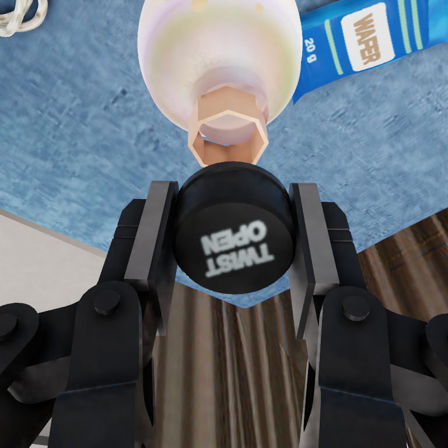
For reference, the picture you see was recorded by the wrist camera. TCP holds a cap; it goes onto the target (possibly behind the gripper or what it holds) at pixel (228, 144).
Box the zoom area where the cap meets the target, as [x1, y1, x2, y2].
[70, 70, 340, 340]
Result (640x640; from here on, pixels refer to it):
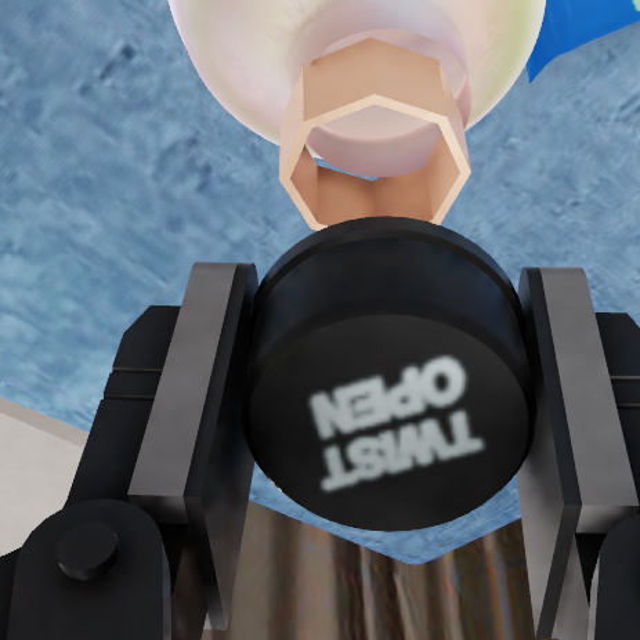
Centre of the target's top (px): (375, 176)
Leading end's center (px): (386, 340)
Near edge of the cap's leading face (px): (379, 215)
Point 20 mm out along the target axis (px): (382, 275)

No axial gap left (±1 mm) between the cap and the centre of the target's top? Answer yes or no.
No
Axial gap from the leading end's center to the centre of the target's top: 33.7 mm
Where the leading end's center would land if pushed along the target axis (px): (373, 160)
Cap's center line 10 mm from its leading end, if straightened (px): (390, 408)

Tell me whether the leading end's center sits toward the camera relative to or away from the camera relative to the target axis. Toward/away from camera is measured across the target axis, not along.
Toward

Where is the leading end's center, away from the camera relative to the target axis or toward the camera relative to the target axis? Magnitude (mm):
2.9 mm toward

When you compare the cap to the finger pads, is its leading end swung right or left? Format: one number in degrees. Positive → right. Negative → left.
0

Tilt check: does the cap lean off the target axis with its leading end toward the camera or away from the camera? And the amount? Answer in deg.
16 degrees away

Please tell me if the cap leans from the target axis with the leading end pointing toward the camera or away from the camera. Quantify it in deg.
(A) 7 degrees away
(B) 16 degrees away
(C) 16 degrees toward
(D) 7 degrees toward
B

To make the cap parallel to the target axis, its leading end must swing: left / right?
Left

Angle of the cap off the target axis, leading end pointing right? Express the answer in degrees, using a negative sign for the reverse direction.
3
